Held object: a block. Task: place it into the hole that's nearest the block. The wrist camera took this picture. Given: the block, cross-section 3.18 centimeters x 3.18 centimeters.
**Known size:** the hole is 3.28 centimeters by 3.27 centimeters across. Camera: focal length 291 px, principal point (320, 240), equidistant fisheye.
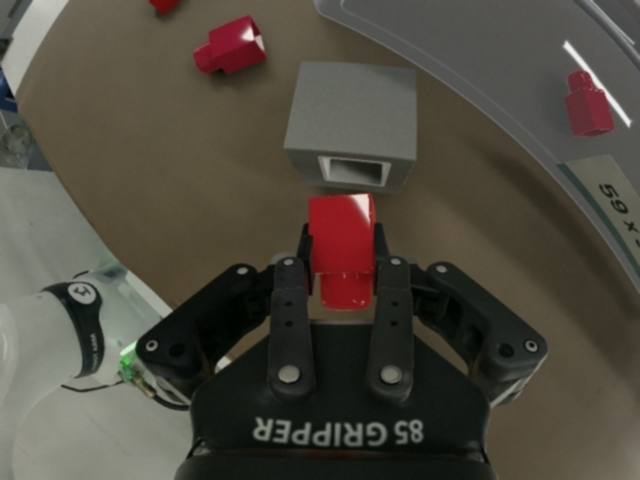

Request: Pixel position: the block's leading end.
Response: (344, 203)

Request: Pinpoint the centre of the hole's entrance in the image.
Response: (354, 172)

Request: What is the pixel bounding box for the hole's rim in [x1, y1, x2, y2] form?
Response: [322, 158, 386, 185]

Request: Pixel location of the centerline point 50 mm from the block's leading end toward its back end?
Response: (345, 296)

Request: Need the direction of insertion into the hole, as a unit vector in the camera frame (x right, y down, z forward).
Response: [0.13, -0.98, 0.12]

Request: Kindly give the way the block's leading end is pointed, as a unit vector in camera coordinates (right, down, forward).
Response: [0.00, -0.99, 0.16]

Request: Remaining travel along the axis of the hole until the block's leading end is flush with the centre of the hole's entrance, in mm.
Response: 18 mm

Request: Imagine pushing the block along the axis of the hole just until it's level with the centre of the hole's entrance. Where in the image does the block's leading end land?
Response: (347, 173)

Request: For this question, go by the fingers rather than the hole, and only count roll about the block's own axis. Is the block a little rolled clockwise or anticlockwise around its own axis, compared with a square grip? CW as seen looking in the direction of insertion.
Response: anticlockwise

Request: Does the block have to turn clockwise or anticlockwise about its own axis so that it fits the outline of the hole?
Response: clockwise

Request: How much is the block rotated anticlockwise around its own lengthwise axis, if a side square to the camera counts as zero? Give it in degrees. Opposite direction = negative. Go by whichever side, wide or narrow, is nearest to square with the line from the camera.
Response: 9

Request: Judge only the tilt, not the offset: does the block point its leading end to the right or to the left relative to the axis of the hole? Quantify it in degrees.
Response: left, 8 degrees

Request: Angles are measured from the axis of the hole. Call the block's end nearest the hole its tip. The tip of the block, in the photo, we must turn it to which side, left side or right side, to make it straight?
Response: right

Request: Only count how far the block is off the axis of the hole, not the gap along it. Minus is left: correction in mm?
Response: 4 mm

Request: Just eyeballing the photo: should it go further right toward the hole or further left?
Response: It should go further right.

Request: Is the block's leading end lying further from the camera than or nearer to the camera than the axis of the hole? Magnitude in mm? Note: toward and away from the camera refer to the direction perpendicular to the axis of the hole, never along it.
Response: further, 2 mm
